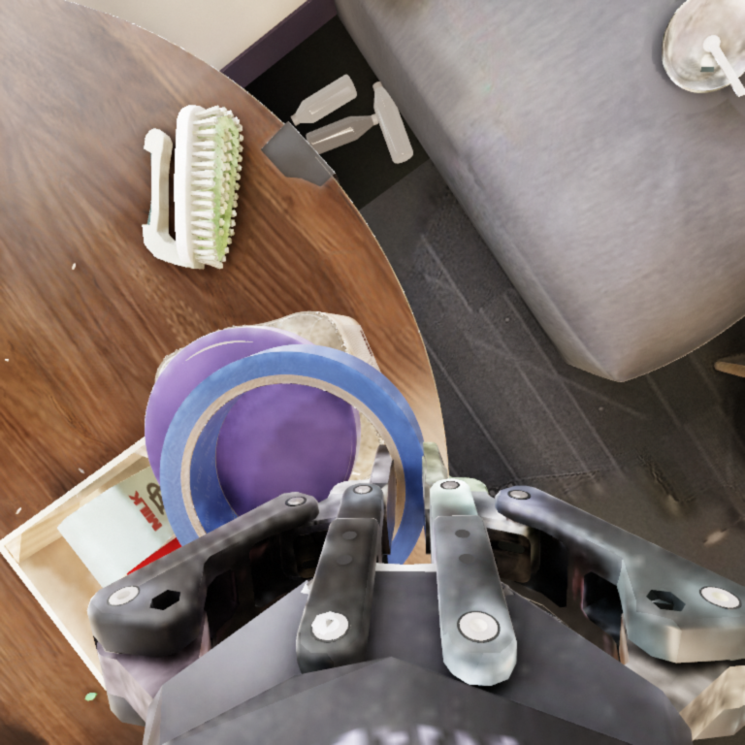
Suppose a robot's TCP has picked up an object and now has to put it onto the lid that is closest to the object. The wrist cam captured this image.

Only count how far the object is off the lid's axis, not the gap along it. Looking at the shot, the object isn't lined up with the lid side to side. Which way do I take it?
Left

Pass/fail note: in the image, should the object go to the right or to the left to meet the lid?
To the left

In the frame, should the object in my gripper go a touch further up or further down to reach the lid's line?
up

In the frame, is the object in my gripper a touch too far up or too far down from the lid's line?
down

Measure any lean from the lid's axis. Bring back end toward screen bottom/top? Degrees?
Toward screen top, 4°

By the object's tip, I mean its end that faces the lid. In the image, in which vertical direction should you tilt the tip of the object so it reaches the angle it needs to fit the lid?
Down

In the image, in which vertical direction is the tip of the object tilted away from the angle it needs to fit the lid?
Up
